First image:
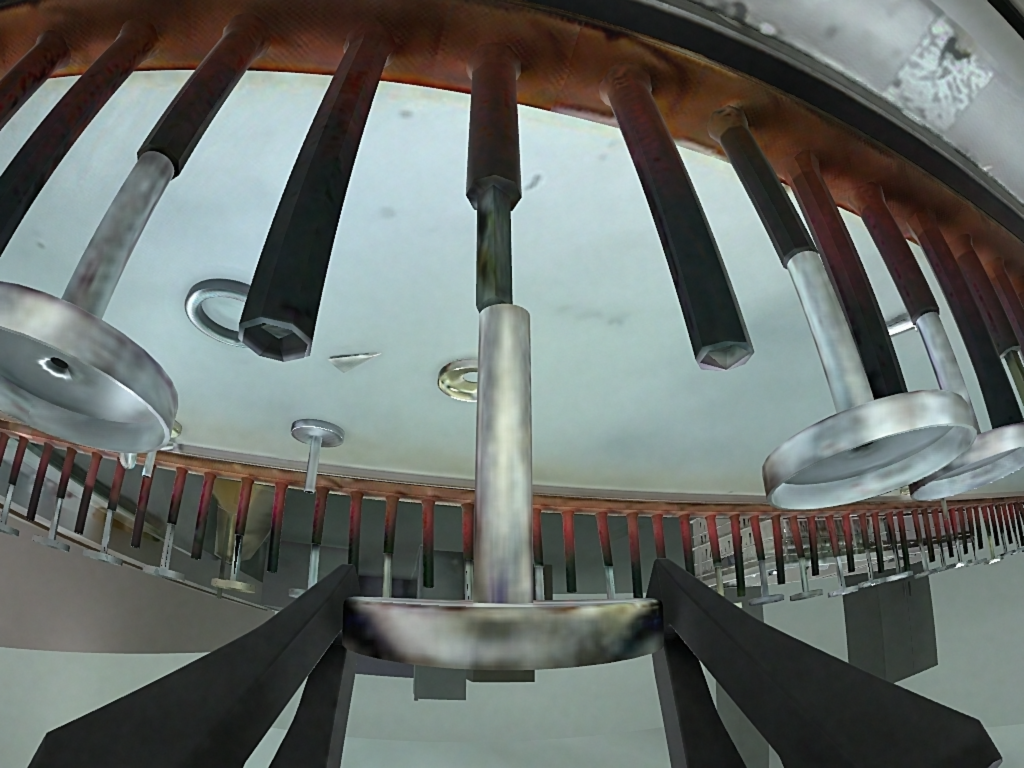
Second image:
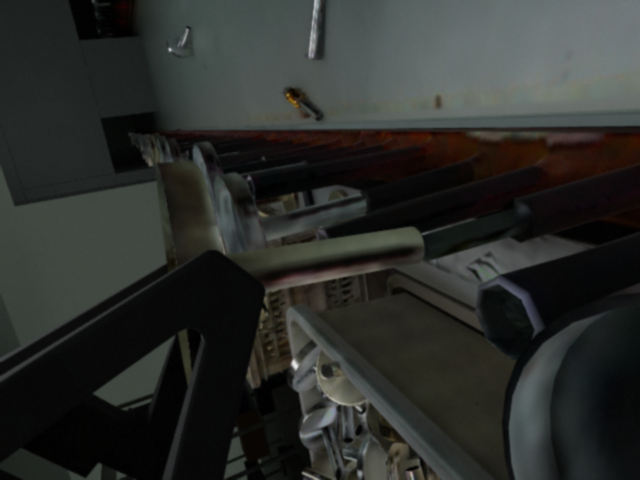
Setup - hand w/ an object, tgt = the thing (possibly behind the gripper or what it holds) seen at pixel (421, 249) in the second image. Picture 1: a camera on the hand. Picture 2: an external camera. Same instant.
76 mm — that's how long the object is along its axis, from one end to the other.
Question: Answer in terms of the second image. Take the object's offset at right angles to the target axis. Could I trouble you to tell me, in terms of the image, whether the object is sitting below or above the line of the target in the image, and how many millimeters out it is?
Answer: Above, 2.1 mm

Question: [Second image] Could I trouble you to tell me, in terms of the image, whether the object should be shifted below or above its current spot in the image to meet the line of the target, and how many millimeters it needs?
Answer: Below, 2.1 mm

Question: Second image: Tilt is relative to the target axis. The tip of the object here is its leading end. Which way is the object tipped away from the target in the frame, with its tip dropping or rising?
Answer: dropping

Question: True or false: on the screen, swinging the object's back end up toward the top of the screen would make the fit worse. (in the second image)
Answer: True

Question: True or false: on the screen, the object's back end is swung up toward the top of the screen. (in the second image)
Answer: True

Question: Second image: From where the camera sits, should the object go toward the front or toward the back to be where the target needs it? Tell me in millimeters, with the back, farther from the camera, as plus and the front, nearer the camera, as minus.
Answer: -2.3 mm
